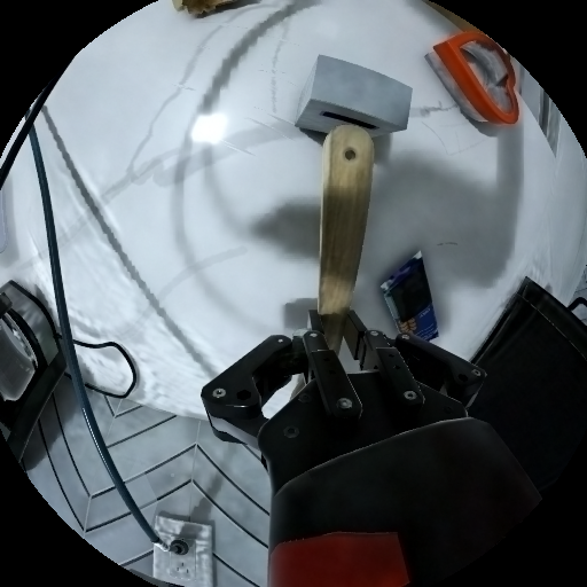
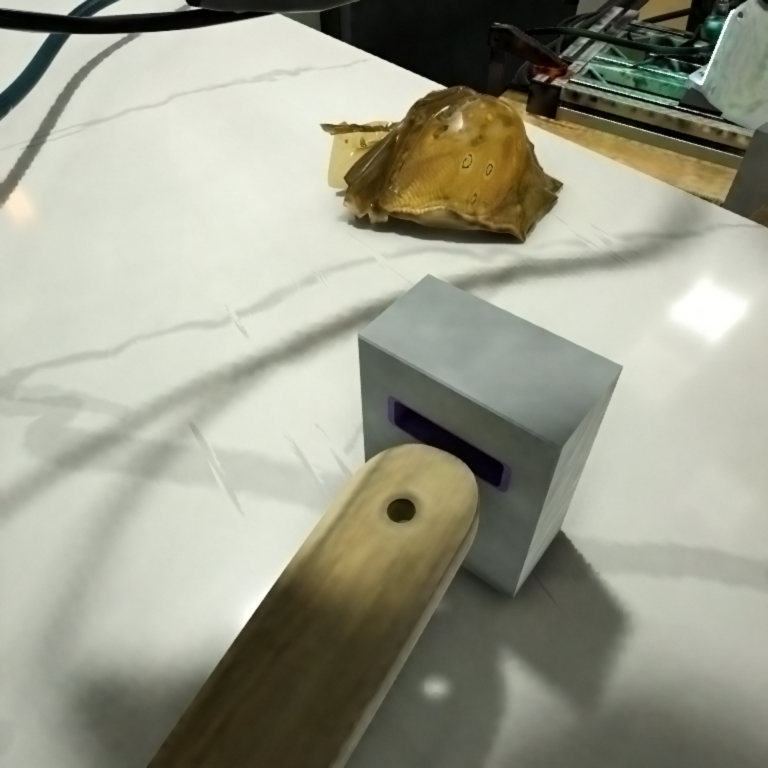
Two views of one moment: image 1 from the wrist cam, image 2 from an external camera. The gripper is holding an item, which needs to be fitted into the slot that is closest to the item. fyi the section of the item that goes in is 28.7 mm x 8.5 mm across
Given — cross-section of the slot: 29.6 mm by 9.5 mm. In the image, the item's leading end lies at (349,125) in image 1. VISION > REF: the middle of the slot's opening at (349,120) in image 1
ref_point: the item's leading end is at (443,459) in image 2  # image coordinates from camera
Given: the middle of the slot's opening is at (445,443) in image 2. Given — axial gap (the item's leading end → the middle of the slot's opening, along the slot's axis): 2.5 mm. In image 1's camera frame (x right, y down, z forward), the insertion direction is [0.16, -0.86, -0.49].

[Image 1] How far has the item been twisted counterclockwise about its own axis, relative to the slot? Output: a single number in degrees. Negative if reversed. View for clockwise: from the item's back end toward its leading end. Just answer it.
5
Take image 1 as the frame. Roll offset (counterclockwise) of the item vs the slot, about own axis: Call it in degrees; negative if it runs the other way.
5
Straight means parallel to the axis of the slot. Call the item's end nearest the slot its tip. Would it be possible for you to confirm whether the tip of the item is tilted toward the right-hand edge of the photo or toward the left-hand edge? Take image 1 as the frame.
It is tilted toward the left-hand edge.
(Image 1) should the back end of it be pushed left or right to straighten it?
left
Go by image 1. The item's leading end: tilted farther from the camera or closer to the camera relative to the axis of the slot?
Closer
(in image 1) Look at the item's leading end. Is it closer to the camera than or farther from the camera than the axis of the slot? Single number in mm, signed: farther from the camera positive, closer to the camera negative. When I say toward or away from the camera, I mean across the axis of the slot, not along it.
2.5
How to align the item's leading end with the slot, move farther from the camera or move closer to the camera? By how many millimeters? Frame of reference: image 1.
Closer, 2.5 mm
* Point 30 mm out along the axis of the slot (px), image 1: (340,168)
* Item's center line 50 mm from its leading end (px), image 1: (345,207)
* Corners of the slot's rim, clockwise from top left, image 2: (394,399), (504,464), (499,489), (394,424)
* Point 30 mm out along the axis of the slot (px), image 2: (360,537)
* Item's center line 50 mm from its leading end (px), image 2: (318,655)
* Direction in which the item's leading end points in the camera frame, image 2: [0.51, -0.65, 0.57]
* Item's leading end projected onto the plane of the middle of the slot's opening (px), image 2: (449,451)
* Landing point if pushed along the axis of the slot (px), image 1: (350,121)
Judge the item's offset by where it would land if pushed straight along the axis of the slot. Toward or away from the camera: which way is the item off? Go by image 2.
Away from the camera
